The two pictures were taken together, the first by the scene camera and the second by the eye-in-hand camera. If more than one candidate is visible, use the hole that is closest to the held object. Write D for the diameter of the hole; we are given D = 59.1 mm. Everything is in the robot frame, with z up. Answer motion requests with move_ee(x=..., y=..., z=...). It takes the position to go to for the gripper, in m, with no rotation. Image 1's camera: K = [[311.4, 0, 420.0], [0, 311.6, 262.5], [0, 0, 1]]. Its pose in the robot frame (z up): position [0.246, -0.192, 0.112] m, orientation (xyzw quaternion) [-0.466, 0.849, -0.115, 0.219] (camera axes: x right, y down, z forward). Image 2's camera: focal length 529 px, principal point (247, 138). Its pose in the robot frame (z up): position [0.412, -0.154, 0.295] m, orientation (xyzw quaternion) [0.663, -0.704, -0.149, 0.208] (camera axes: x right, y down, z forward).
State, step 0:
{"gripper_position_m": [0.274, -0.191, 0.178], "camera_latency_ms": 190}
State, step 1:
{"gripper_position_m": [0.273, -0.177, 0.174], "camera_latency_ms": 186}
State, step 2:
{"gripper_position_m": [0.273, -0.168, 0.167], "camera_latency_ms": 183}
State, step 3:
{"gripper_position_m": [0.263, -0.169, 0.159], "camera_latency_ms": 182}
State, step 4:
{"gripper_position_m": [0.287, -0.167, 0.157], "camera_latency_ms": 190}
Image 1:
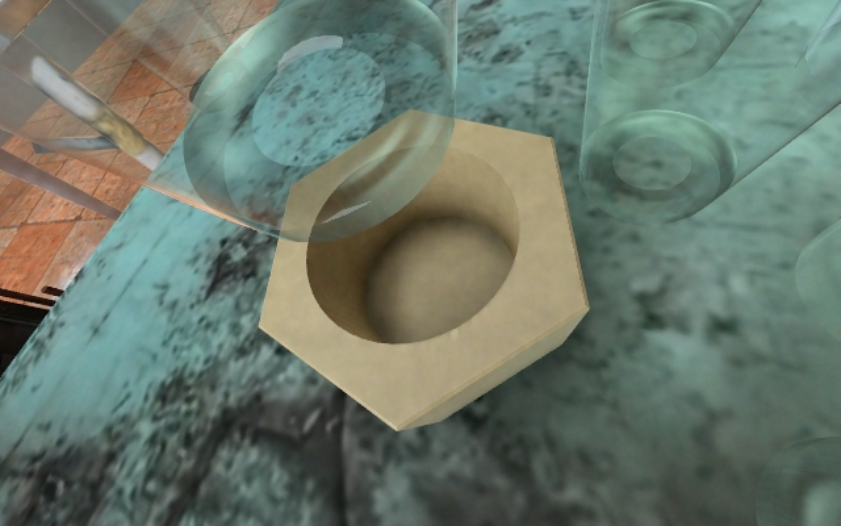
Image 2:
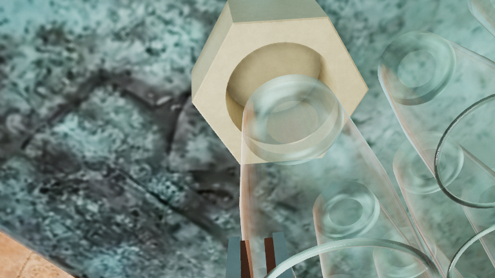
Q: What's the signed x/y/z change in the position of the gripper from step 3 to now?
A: [0.024, 0.002, -0.002]

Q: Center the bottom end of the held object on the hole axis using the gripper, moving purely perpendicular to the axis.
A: move_ee(x=0.282, y=-0.168, z=0.157)

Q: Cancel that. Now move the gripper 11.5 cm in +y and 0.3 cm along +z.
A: move_ee(x=0.287, y=-0.052, z=0.160)
